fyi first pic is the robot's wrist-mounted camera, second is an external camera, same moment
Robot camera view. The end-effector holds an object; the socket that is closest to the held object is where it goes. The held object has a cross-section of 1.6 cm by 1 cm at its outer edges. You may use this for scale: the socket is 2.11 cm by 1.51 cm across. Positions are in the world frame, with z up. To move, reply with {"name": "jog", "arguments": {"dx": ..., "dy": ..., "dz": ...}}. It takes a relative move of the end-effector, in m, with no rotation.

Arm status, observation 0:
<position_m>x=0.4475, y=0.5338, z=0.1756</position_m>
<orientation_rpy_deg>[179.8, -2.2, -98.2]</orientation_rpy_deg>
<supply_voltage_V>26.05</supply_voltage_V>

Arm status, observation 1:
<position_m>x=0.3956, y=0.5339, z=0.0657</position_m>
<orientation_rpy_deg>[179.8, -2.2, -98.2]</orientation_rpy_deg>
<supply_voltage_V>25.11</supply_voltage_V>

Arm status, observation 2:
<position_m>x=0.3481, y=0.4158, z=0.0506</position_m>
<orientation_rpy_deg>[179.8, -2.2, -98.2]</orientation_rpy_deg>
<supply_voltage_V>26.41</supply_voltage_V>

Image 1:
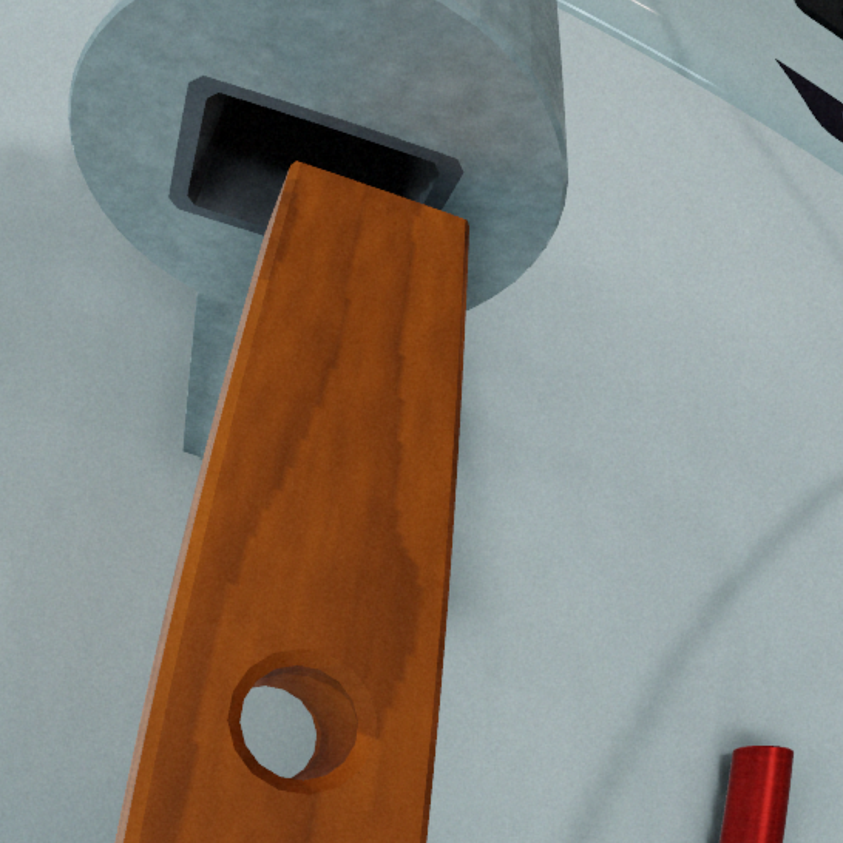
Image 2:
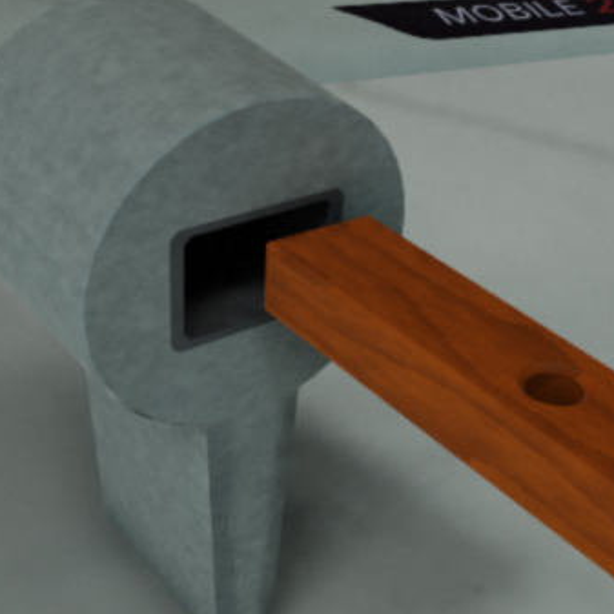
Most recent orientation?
[179.8, -2.2, -98.2]
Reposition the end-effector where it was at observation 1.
{"name": "jog", "arguments": {"dx": 0.0475, "dy": 0.1181, "dz": 0.0151}}
